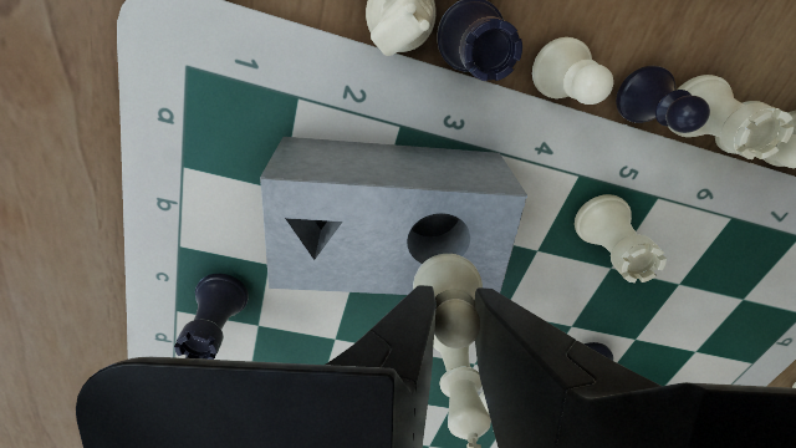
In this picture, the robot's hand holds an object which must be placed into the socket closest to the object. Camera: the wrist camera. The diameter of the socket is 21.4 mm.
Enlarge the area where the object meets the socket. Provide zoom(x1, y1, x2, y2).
zoom(280, 148, 580, 448)
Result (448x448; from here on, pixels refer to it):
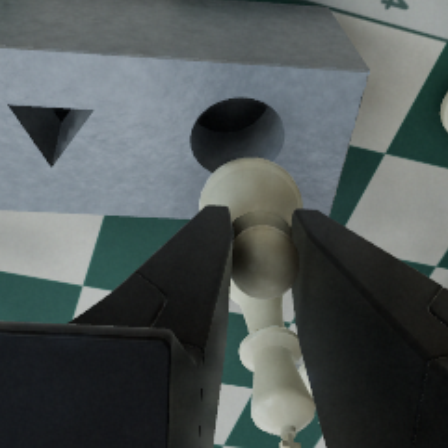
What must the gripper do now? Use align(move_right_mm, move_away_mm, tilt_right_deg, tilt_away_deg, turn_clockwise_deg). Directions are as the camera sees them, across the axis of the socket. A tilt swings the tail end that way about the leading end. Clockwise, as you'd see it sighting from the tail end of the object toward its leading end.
align(0.5, -3.7, 0, 19, 0)
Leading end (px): (249, 204)
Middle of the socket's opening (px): (237, 138)
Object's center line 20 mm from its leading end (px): (259, 244)
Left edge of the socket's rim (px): (191, 149)
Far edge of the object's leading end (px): (260, 250)
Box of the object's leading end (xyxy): [199, 156, 300, 251]
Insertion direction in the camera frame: [-0.04, -0.51, 0.86]
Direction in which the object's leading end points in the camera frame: [0.03, -0.21, 0.98]
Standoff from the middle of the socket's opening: 18.7 mm
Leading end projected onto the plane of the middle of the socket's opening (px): (238, 152)
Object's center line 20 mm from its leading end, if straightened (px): (265, 276)
